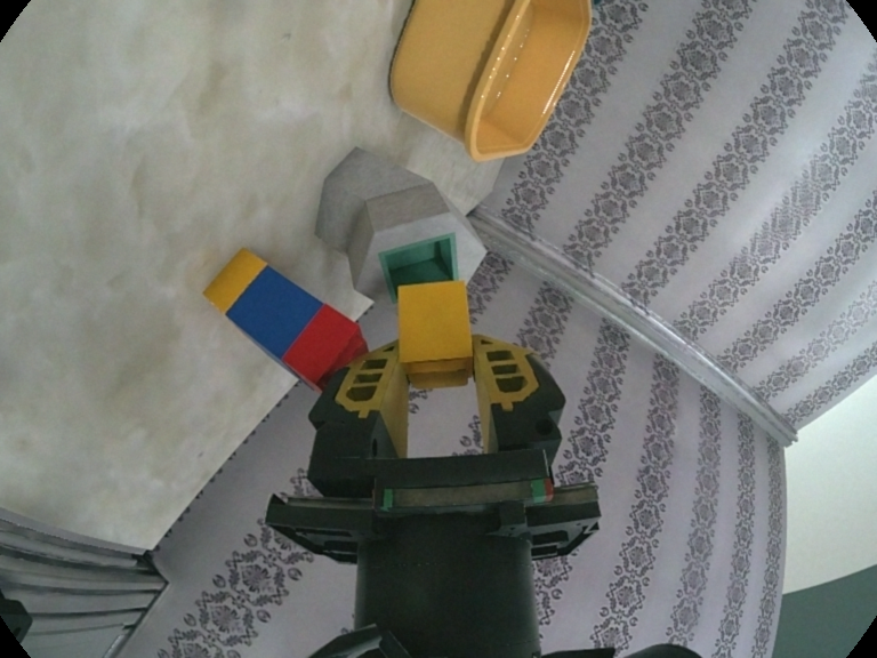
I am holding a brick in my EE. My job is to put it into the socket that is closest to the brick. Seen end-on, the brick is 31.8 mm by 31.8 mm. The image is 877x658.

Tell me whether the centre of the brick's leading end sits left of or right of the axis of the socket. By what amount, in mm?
1 mm right

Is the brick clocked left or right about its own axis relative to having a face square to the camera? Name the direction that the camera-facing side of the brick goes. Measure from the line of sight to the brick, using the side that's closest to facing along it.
Left

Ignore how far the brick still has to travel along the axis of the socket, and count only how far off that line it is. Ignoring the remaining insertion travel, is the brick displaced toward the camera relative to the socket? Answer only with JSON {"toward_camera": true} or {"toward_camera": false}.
{"toward_camera": true}

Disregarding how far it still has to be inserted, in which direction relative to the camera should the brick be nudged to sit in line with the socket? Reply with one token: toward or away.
away

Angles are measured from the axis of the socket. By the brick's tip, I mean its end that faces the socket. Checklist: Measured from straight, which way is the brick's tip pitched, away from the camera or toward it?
The tip is pitched 9° toward the camera.

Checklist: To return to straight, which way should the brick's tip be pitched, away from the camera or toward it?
The tip should be pitched 9° away from the camera.
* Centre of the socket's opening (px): x=421, y=270
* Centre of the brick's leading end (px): x=434, y=299
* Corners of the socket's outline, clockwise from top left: x=384, y=255, x=450, y=237, x=454, y=282, x=396, y=299
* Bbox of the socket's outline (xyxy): [384, 237, 454, 299]
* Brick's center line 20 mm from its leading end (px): x=436, y=335
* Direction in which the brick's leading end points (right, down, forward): [-0.06, -0.91, 0.42]
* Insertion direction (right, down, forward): [-0.29, -0.77, 0.57]
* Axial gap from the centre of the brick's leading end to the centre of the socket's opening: 24 mm
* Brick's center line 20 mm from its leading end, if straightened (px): x=446, y=329
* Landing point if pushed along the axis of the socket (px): x=421, y=267
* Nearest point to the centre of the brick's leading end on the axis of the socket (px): x=434, y=301
